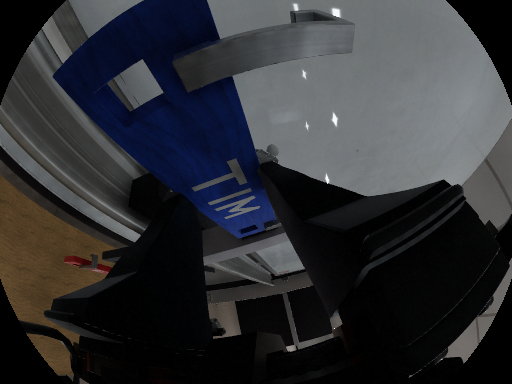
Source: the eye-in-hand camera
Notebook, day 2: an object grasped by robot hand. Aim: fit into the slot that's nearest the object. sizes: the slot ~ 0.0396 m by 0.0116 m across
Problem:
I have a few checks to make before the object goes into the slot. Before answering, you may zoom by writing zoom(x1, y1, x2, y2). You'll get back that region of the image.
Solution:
zoom(150, 90, 330, 270)
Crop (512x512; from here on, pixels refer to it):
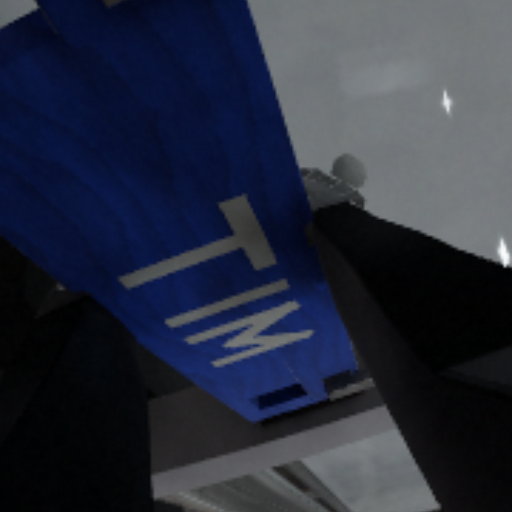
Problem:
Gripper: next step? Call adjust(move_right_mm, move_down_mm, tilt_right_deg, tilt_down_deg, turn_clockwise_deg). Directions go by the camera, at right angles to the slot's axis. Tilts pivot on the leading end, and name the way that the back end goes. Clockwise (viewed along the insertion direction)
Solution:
adjust(-3.8, -4.9, -2, -4, 0)
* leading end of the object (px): (303, 393)
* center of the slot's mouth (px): (303, 397)
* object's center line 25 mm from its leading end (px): (286, 371)
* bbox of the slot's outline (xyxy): [246, 364, 363, 429]
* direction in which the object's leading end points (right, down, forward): [0.18, 0.41, 0.90]
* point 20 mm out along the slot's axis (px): (290, 378)
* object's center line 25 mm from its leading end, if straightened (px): (284, 365)
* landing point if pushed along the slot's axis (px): (314, 410)
